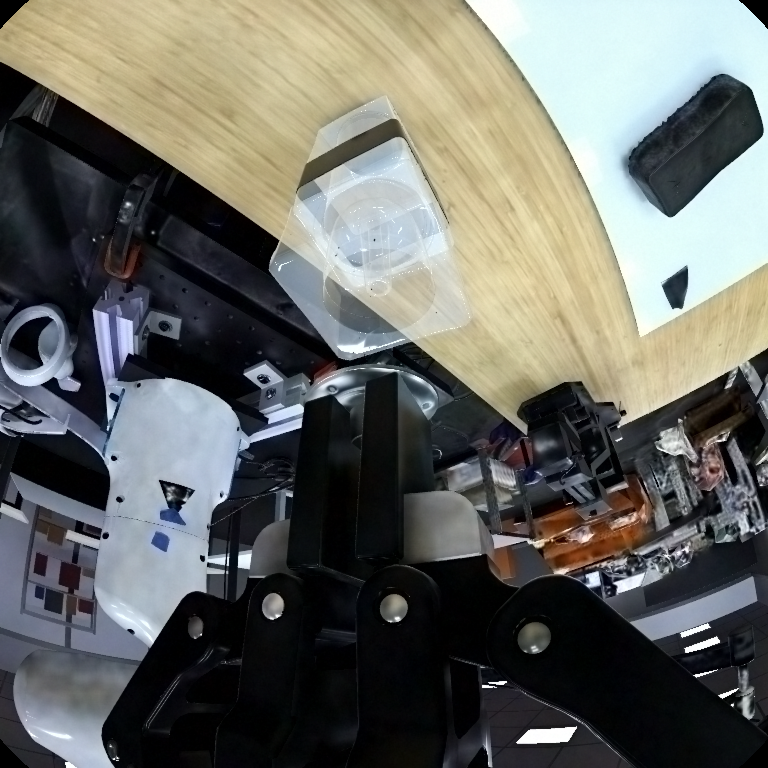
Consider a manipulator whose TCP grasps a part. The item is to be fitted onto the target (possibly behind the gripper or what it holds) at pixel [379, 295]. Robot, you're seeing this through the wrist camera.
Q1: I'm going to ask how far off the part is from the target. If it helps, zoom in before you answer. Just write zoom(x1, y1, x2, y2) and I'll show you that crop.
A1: zoom(150, 70, 510, 430)
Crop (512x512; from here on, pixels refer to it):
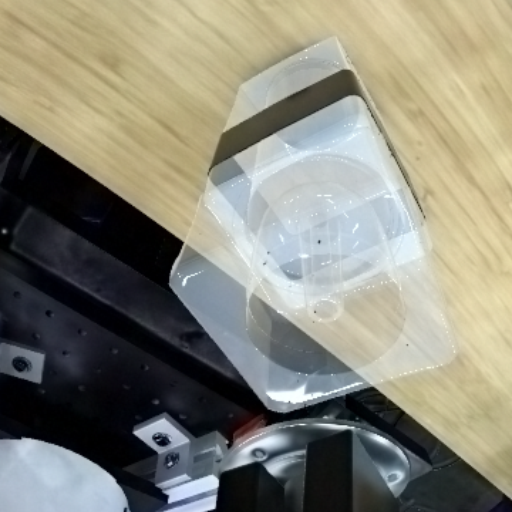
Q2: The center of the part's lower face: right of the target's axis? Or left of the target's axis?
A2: left
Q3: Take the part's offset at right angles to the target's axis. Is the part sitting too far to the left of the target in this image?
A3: Yes
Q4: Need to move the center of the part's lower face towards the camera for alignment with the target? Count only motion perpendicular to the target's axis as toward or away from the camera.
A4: yes
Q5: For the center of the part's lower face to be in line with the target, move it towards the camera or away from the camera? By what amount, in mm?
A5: towards, 6.2 mm
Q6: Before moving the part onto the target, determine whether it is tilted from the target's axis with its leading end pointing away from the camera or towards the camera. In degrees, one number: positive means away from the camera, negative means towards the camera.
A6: 0
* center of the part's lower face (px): [314, 477]
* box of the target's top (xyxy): [159, 180, 463, 419]
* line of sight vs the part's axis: 58 deg
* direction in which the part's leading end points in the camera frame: [-0.06, -0.82, 0.58]
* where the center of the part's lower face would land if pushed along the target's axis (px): [309, 345]
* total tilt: 0 deg
